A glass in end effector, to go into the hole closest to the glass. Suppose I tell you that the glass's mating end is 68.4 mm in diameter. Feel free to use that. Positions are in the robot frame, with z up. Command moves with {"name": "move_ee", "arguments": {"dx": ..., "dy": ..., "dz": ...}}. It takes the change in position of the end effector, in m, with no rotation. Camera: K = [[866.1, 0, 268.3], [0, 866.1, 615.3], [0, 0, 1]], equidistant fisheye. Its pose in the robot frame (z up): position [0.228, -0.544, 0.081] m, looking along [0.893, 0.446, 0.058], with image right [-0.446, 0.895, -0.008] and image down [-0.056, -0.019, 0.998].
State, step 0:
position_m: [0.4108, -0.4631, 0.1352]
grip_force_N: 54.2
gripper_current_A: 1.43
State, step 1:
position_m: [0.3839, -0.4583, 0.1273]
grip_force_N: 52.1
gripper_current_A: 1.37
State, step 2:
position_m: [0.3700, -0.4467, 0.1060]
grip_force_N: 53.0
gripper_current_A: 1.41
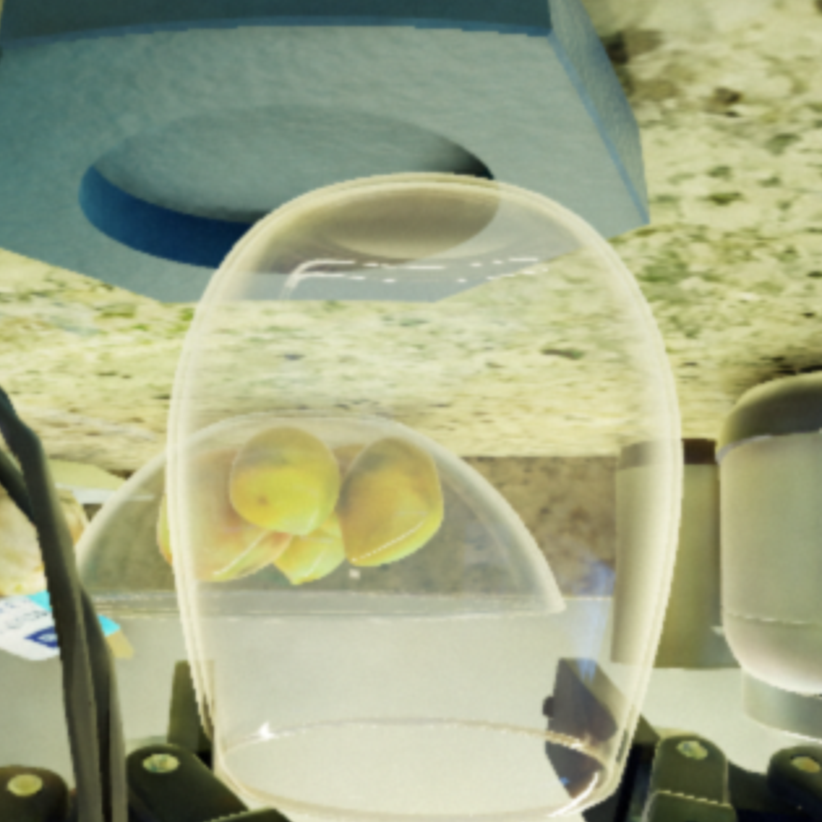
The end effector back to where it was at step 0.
{"name": "move_ee", "arguments": {"dx": 0.0408, "dy": -0.0164, "dz": 0.0292}}
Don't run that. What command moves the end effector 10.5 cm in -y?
{"name": "move_ee", "arguments": {"dx": 0.0000, "dy": -0.1050, "dz": 0.0000}}
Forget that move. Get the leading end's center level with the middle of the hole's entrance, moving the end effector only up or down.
{"name": "move_ee", "arguments": {"dx": 0.0000, "dy": 0.0000, "dz": -0.0028}}
